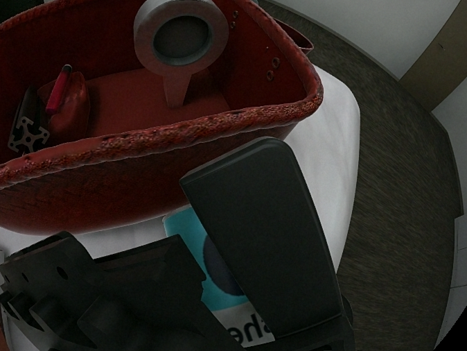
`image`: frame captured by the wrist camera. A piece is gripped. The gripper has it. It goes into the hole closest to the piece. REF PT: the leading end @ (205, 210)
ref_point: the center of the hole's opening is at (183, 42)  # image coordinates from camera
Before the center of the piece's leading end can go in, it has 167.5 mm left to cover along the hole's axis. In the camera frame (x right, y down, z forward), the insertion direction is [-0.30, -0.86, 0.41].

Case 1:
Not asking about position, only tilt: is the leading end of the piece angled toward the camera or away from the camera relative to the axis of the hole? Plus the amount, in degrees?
3° away
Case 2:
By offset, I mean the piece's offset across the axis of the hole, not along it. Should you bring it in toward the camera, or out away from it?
In toward the camera
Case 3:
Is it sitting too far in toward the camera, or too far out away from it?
Too far out away from it
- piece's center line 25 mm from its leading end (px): (215, 243)
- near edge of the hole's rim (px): (176, 17)
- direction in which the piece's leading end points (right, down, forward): [-0.30, -0.84, 0.45]
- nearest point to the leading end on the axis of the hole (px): (242, 193)
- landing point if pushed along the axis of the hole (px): (163, 61)
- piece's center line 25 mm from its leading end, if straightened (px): (215, 243)
